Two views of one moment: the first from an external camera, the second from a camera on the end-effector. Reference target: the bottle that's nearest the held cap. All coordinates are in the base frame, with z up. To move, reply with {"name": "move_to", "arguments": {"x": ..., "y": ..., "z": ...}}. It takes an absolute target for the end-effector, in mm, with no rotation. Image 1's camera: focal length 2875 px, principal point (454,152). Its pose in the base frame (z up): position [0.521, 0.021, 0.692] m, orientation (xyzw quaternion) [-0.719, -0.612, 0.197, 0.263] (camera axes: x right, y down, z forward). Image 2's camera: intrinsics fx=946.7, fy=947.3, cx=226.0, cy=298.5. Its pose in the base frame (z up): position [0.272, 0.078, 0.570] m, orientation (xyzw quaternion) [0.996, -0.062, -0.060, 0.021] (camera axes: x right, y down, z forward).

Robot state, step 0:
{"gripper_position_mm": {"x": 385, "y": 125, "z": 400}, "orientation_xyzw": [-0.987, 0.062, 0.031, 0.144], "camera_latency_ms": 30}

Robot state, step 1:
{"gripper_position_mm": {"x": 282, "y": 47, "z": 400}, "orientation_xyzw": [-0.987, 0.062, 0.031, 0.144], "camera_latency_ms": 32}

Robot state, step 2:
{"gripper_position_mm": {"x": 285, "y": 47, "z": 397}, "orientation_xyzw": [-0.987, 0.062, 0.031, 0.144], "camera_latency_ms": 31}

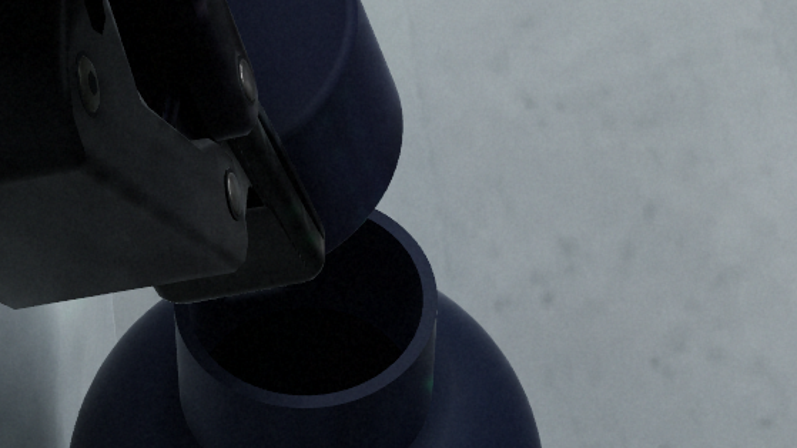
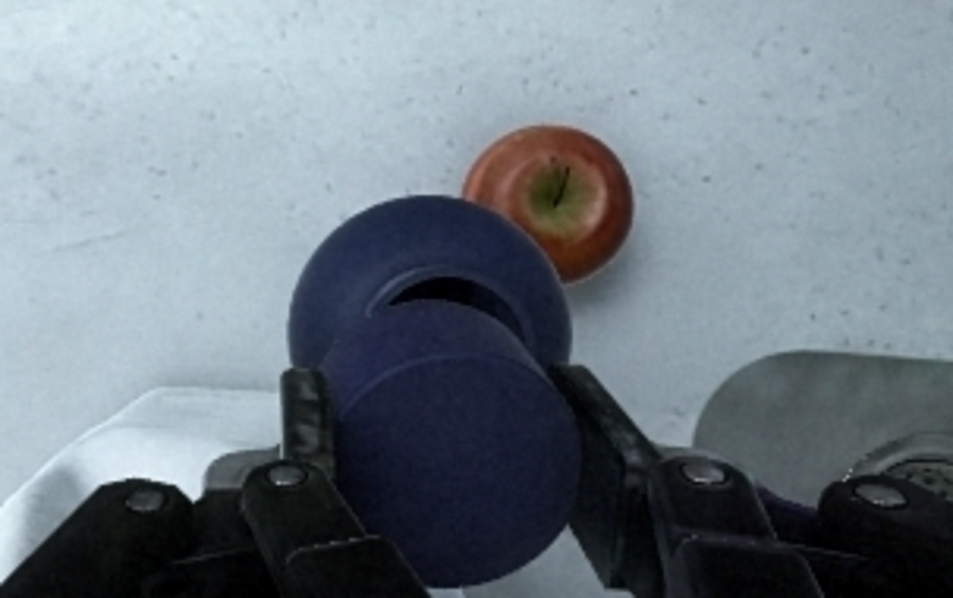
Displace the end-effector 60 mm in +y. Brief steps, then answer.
Now at {"x": 285, "y": 47, "z": 397}
Move by {"x": 0, "y": 60, "z": 0}
x: 285 + 0 = 285
y: 47 + 60 = 107
z: 397 + 0 = 397
Final answer: {"name": "move_to", "arguments": {"x": 285, "y": 107, "z": 397}}
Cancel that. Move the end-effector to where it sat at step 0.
{"name": "move_to", "arguments": {"x": 385, "y": 125, "z": 400}}
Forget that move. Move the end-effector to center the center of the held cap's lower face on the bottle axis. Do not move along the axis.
{"name": "move_to", "arguments": {"x": 293, "y": 53, "z": 397}}
